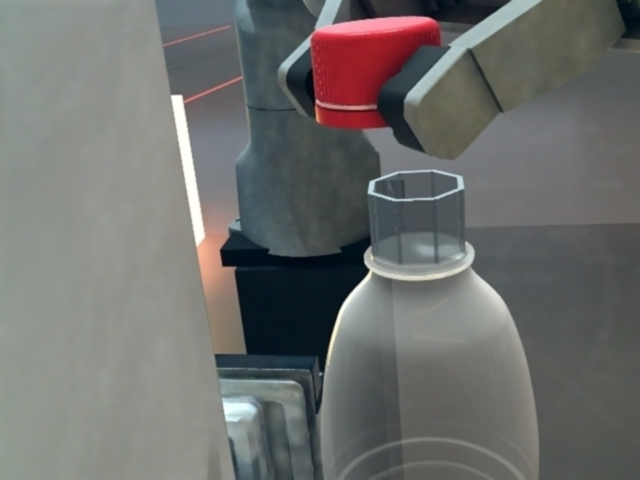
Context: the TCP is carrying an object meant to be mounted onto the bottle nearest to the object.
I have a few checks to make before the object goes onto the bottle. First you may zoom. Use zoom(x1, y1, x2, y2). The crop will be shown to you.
zoom(250, 0, 530, 280)
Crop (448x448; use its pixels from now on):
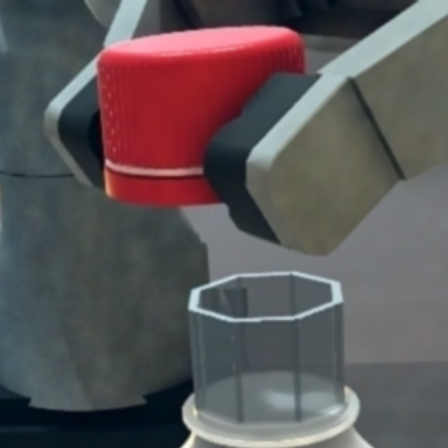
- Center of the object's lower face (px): [208, 183]
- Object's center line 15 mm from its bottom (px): [201, 84]
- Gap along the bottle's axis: 20.0 mm
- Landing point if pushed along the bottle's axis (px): [216, 307]
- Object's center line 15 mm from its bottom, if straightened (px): [202, 84]
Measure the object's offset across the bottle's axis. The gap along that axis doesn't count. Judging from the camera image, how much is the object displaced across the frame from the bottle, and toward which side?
7.8 mm toward the left
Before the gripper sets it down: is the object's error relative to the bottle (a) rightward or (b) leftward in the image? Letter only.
b
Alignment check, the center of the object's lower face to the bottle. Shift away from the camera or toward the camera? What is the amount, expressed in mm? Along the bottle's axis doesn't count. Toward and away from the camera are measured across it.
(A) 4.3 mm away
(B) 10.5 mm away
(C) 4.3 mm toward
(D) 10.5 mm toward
A
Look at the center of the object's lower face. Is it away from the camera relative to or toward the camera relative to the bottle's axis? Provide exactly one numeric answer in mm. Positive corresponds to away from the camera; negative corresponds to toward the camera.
-4.3
